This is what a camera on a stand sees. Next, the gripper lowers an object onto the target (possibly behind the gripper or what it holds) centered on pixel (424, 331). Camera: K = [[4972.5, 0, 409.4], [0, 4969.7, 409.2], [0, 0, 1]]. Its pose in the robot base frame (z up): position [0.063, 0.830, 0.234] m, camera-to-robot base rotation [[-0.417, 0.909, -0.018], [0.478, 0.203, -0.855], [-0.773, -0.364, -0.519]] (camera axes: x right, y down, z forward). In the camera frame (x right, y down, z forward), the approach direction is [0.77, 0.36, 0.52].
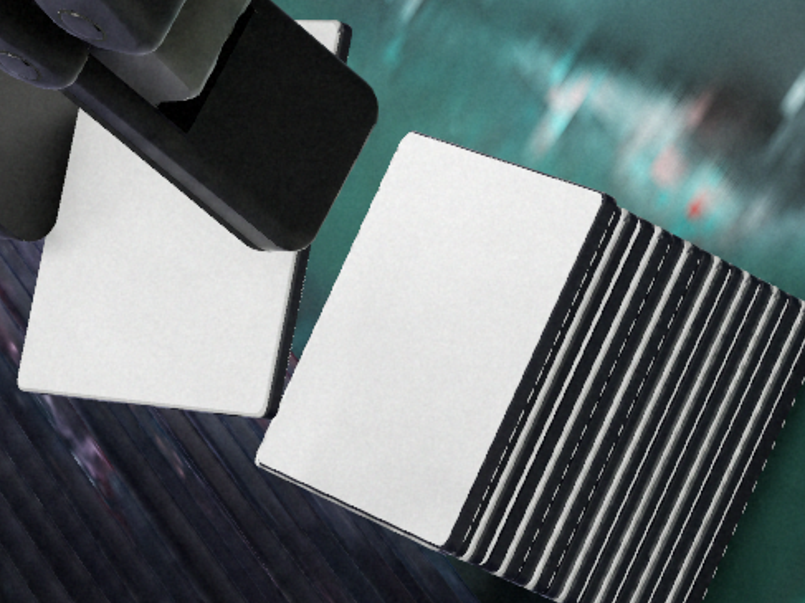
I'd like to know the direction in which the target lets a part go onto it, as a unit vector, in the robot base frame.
[0.00, 0.00, -1.00]
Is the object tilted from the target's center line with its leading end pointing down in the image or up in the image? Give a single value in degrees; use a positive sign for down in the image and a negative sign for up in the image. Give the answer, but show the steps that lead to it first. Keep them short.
Leading end at (187, 214)
10 mm back along its center line: (119, 195)
If it were straight, that would be at (118, 180)
The difference has a component of 12.7 px down in the image
At about 8.79 px/mm, that's 12.7 / 8.79 = 1.4 mm
Its rear end leans asin(1.4 / 10) = 8° that way, so its leading end points up in the image
So: -8
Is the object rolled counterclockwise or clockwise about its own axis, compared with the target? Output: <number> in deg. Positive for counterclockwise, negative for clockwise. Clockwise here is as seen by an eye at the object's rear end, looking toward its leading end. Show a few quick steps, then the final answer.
Across its leading end, its midline runs from (150, 406) to (225, 22)
Matched to the target, that would run from (129, 401) to (246, 26)
So it's rolled about 10° counterclockwise
So: +10
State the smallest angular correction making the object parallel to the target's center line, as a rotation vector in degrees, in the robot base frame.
[9, -9, 0]
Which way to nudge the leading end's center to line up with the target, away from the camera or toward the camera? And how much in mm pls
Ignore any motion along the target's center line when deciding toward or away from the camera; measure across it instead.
0.2 mm away
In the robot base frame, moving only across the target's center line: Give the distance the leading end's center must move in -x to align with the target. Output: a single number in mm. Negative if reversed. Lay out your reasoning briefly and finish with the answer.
Move down in the image ≈ 0.4 mm, along [1.00, -0.04, 0.00]
Move away from the camera ≈ 0.2 mm, along [-0.04, -1.00, 0.00]
x: 0.4 × 1.0 + 0.2 × -0.04 = 0.4 mm
So: -0.4
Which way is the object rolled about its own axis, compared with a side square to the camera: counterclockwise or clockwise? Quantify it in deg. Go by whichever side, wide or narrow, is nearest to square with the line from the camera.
7° counterclockwise
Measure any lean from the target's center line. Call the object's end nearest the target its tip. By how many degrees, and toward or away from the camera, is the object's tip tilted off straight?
9 degrees, away from the camera.
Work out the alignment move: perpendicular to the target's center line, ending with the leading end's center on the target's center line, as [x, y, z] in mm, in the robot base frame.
[0.4, -0.2, 0.0]
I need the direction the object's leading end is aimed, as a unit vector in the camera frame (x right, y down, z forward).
[0.75, 0.19, 0.64]
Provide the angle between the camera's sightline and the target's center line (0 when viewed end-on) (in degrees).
59
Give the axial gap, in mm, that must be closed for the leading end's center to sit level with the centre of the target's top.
35.5 mm
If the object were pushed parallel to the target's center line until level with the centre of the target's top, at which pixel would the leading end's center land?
(426, 329)
